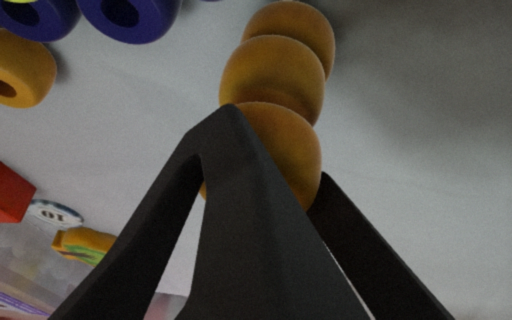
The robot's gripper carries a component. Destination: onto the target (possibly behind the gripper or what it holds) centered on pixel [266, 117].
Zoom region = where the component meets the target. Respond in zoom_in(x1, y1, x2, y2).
zoom_in(190, 40, 380, 230)
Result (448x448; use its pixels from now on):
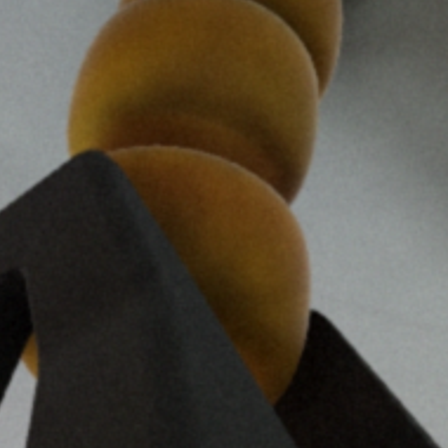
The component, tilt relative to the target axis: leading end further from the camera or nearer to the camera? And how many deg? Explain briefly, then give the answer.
If it were straight, the component would be seen about 56° from end-on
It's seen about 52° from end-on
Its back end leans 56 - 52 = 4° nearer to the camera, so its leading end points further from the camera
Answer: 4 deg further
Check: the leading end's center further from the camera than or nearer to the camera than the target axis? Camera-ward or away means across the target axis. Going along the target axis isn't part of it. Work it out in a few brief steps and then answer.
Leading end at (178, 223), target at (180, 182)
Gap along the axis ≈ 9.2 mm
Pushed straight on, it lands at (191, 154)
Its miss has a component of 30.3 px nearer to the camera
Scale that way ≈ 5.57 px/mm
Offset = 30.3 / 5.57 = 5.4 mm
Answer: nearer
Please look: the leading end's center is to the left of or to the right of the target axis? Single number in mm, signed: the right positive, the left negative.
+0.6
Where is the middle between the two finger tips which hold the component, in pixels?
(165, 272)
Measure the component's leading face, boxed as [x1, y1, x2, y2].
[55, 135, 303, 296]
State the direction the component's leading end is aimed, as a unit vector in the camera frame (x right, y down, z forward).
[0.18, -0.80, 0.57]
